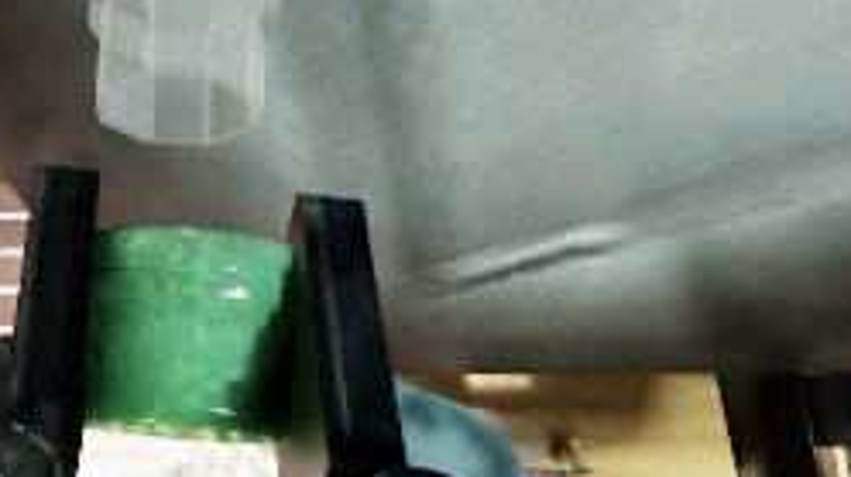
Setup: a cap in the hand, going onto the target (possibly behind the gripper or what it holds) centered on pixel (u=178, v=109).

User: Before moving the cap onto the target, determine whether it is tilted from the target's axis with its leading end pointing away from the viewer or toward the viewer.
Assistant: Toward
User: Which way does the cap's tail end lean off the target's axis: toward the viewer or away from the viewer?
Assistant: Away
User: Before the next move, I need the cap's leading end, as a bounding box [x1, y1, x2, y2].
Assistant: [76, 225, 303, 270]
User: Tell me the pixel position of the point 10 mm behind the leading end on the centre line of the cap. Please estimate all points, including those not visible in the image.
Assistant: (183, 340)
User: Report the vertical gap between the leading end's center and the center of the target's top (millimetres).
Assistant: 18.3 mm
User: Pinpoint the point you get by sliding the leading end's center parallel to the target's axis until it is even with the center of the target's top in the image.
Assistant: (192, 101)
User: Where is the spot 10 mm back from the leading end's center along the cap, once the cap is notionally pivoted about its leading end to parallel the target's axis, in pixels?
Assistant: (186, 337)
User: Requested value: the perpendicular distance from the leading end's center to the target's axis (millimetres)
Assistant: 2.8 mm
